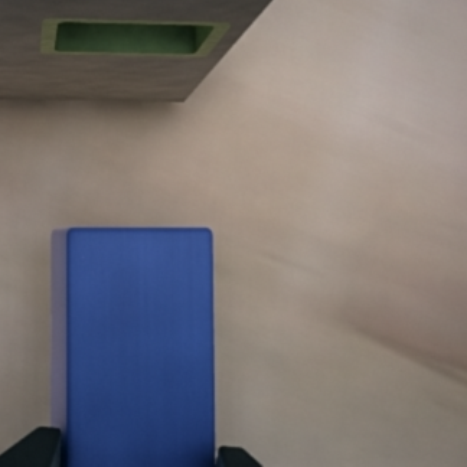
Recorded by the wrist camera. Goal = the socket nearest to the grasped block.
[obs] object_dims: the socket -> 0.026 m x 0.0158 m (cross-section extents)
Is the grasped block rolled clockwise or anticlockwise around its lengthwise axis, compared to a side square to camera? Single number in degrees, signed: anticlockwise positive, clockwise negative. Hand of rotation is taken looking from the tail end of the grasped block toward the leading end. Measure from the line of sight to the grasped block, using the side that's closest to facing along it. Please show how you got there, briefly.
Across its leading end, its midline runs from (58, 227) to (198, 227)
Square to the camera, that would run from (57, 227) to (203, 227)
So it's rolled about 17° clockwise
=> -17
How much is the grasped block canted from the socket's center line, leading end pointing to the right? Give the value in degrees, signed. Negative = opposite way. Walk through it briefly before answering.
Leading end at (129, 227)
30 mm back along its center line: (130, 404)
If it were straight, that would be at (132, 406)
The difference has a component of 1.4 px to the left
At about 5.95 px/mm, that's 1.4 / 5.95 = 0.2 mm
Its tail end leans asin(0.2 / 30) = 0° that way
=> 0
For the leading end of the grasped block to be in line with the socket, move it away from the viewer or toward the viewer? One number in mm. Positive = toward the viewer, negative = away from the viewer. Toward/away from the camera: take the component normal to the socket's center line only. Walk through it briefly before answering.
Leading end at (129, 227), socket at (130, 39)
Gap along the axis ≈ 32.4 mm
Pushed straight in, it lands at (127, 45)
Its miss has a component of 6.5 px away from the viewer
Scale that way ≈ 1.78 px/mm
Offset = 6.5 / 1.78 = 3.7 mm
=> 3.7
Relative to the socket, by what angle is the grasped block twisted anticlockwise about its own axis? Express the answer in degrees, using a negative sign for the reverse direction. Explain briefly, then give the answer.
Across its leading end, its midline runs from (58, 227) to (198, 227)
Matched to the socket, that would run from (56, 227) to (201, 227)
So it's rolled about 10° clockwise
=> -10
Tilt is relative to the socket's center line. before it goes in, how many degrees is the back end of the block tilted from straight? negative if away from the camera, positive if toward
-4°
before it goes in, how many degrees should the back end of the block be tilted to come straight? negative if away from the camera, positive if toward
+4°
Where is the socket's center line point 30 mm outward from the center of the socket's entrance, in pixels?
(133, 211)
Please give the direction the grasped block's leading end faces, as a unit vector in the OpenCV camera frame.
[0.00, -1.00, 0.07]
